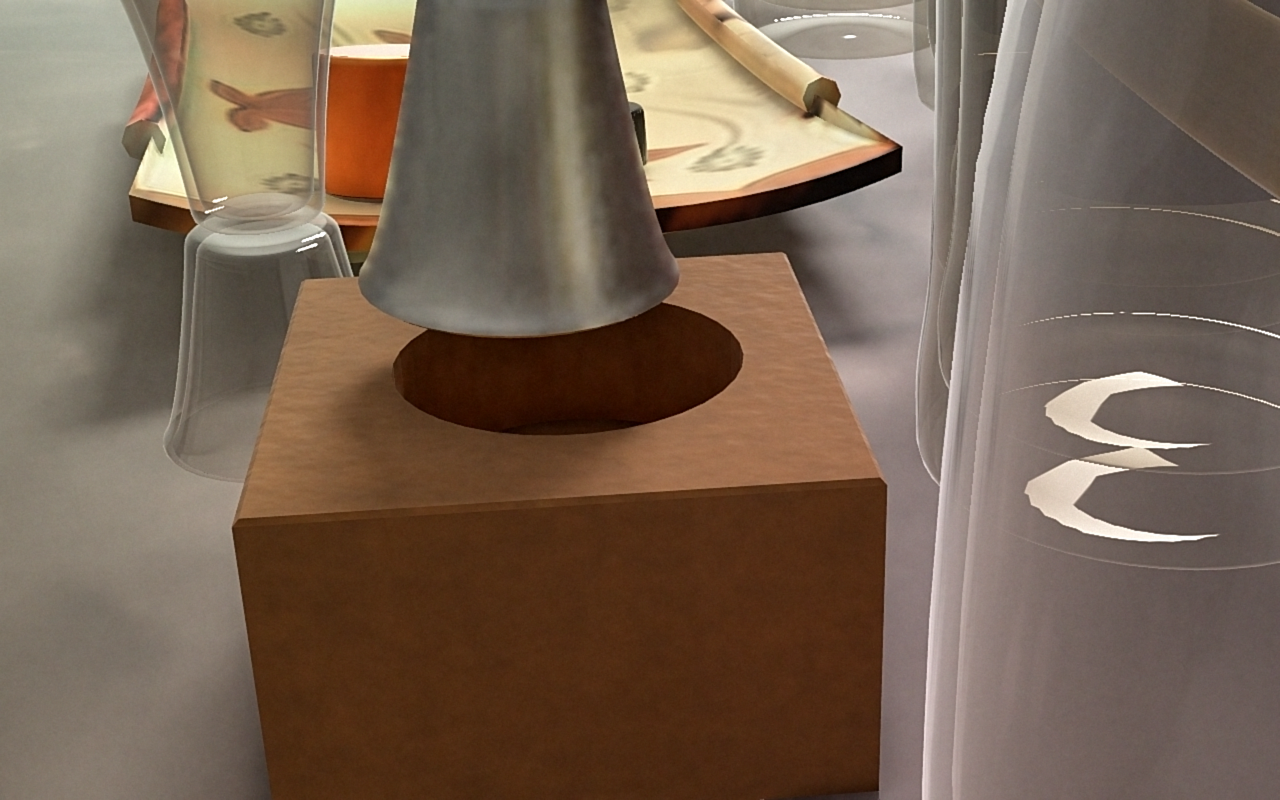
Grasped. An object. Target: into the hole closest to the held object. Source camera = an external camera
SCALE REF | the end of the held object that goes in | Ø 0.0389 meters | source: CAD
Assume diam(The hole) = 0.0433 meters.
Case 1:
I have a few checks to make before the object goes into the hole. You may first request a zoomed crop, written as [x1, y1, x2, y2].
[140, 0, 890, 750]
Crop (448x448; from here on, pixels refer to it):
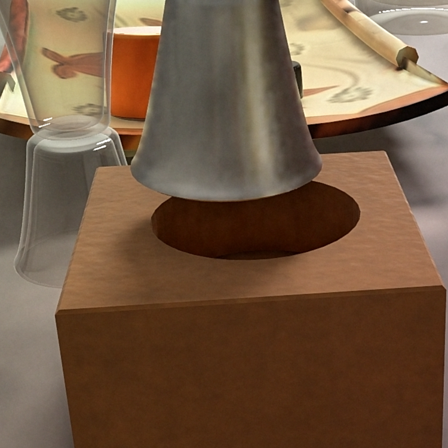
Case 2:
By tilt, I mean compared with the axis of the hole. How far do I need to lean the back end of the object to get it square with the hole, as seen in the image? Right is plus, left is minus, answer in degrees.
-2°
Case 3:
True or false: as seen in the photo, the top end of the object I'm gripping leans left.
False
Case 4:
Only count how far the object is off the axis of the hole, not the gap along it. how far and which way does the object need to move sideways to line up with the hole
5.3 mm right
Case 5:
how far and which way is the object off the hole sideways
5.3 mm left
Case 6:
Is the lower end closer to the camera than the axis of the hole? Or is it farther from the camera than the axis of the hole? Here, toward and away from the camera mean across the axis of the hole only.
Farther
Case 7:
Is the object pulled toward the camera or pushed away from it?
pushed
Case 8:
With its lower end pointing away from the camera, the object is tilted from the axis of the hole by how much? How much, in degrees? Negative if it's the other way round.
0
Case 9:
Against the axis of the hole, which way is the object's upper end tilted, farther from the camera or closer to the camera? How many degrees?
0°
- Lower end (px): (226, 166)
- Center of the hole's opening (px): (255, 214)
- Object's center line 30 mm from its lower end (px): (222, 20)
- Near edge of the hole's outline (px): (259, 259)
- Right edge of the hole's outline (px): (359, 208)
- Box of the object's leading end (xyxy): [130, 134, 321, 203]
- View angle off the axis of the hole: 67°
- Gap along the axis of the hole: 10.2 mm
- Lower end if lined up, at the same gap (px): (253, 168)
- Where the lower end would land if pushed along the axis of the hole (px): (230, 212)
